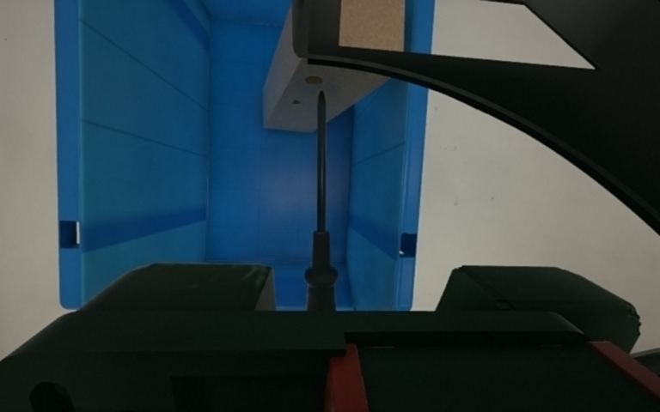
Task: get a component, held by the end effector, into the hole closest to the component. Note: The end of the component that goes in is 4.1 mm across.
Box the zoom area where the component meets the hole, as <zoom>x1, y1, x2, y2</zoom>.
<zoom>270, 50, 370, 150</zoom>
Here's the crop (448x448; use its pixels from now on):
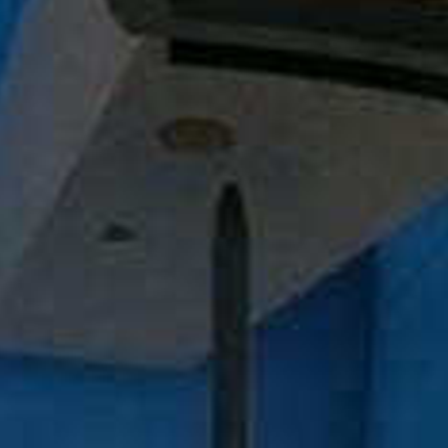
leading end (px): (230, 183)
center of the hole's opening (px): (196, 136)
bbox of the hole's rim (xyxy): [154, 117, 238, 154]
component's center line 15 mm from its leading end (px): (230, 335)
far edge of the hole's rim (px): (197, 154)
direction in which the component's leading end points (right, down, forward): [0.00, -1.00, -0.08]
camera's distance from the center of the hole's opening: 12.3 cm
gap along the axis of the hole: 4 mm
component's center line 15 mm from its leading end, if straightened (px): (229, 334)
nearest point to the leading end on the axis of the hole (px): (196, 176)
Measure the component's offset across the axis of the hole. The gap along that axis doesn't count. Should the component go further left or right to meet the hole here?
left
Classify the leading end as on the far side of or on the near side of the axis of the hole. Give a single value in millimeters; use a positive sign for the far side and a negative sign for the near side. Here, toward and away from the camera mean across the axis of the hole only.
2
